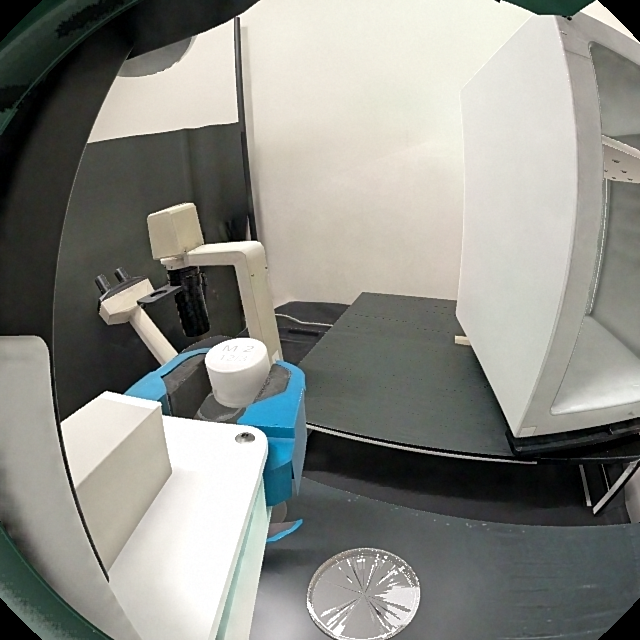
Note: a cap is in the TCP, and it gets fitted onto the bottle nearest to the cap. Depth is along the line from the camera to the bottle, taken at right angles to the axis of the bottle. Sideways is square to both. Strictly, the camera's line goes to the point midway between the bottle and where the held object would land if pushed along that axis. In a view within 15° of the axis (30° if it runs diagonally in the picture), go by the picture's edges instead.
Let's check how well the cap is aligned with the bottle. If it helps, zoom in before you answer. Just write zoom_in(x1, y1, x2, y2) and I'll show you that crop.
zoom_in(160, 270, 360, 470)
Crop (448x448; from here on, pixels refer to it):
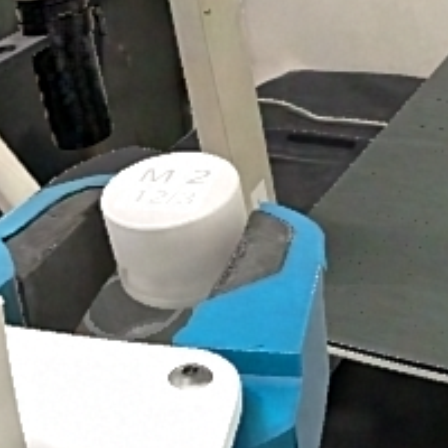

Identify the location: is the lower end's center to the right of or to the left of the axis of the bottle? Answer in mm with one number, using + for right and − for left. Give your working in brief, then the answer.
Lower end at (187, 262), bottle at (134, 302)
Gap along the axis ≈ 15.6 mm
Pushed straight on, it lands at (197, 301)
Its miss has a component of 60.7 px right
Scale that way ≈ 3.13 px/mm
Offset = 60.7 / 3.13 = 19.4 mm
=> 19.4
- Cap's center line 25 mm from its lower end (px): (170, 191)
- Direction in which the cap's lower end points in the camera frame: [0.05, 0.90, 0.43]
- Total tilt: 1°
